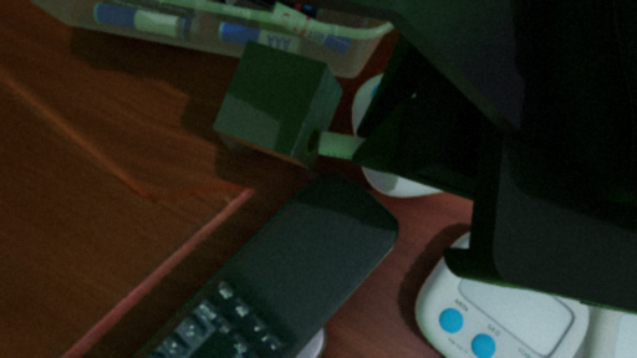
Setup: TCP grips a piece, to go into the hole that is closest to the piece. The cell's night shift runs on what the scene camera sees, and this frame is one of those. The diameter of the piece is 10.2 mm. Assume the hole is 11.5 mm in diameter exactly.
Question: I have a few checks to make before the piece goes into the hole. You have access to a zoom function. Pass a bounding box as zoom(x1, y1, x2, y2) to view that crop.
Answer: zoom(270, 60, 400, 190)
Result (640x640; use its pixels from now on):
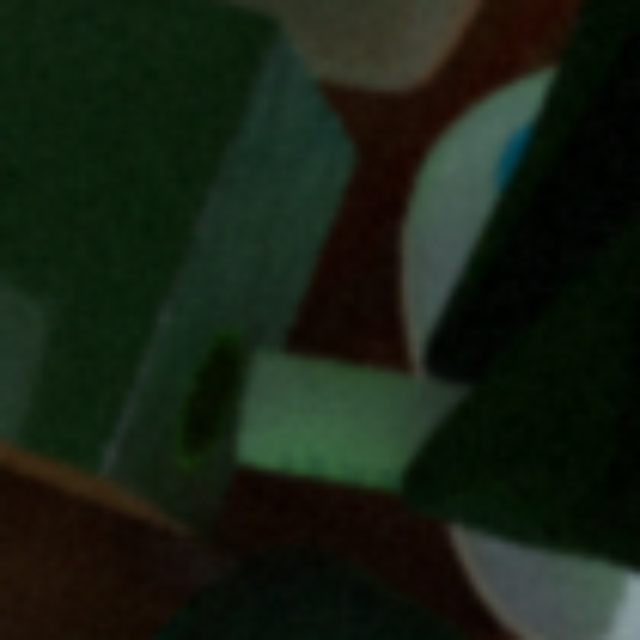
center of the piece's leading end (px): (242, 405)
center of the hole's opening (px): (210, 398)
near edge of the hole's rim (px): (190, 391)
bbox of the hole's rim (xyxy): [181, 336, 239, 460]
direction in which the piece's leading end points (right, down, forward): [-0.98, -0.17, 0.06]
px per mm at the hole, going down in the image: 11.4
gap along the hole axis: 2.0 mm
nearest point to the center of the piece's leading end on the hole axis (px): (231, 406)
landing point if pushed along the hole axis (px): (222, 398)
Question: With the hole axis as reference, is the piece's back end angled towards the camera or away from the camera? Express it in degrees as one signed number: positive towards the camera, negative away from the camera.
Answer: -13
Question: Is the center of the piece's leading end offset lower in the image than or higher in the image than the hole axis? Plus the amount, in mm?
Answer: higher, 0.4 mm
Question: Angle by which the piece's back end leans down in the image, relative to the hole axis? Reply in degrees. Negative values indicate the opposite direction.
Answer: -10
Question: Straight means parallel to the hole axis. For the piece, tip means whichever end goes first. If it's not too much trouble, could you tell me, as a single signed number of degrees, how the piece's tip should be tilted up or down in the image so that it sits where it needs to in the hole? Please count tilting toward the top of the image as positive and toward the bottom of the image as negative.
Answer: +10°
